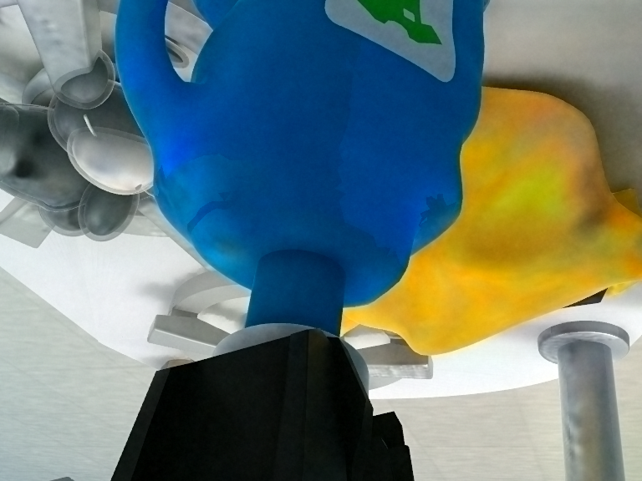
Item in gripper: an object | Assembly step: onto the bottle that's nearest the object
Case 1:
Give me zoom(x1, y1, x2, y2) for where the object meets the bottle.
zoom(190, 251, 420, 481)
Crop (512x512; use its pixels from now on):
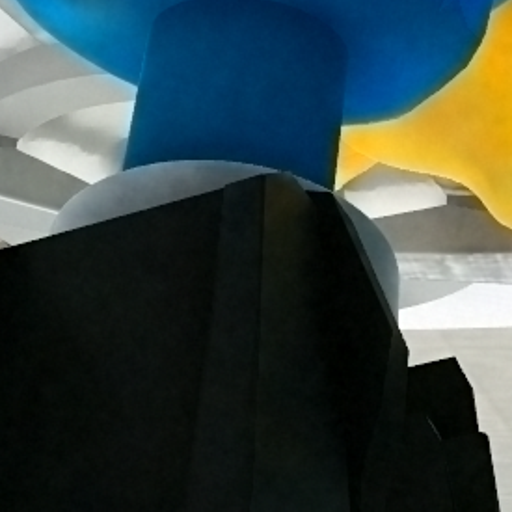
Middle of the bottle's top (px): x=226, y=195
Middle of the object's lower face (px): x=222, y=263
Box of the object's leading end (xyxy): [46, 155, 399, 357]
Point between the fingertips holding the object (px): x=256, y=304
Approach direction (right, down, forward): [0.11, -0.84, 0.53]
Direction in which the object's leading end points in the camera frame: [0.07, -0.72, 0.69]
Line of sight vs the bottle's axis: 66°
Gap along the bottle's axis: 5.2 mm
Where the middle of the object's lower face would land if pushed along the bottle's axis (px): x=232, y=196
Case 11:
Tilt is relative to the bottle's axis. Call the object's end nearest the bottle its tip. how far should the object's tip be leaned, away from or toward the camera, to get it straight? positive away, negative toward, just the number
-11°
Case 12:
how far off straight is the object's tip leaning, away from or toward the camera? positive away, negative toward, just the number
+11°
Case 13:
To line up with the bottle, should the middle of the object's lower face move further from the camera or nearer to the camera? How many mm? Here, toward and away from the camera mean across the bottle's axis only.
0.0 mm
